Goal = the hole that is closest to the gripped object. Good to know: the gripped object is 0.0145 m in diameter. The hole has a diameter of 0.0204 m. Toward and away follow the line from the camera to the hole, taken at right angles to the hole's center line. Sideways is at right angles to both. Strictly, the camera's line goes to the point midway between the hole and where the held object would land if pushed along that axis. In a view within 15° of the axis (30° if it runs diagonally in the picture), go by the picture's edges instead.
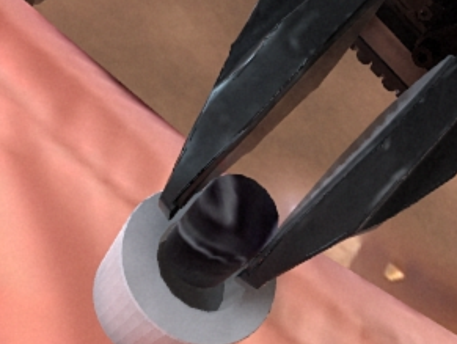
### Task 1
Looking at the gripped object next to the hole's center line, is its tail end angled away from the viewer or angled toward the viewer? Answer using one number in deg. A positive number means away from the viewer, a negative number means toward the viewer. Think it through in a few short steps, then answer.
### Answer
If it were straight, the gripped object would be seen about 33° from end-on
It's seen about 36° from end-on
Its tail end leans 36 - 33 = 3° away from the viewer, so its leading end points toward the viewer
Answer: 3
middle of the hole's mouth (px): (205, 262)
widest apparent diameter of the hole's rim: 103 px
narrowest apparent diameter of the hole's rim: 85 px
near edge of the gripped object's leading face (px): (175, 274)
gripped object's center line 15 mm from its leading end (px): (235, 218)
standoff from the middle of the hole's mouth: 1.2 mm
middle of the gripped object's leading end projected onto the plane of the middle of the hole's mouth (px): (197, 256)
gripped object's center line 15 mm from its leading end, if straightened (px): (234, 222)
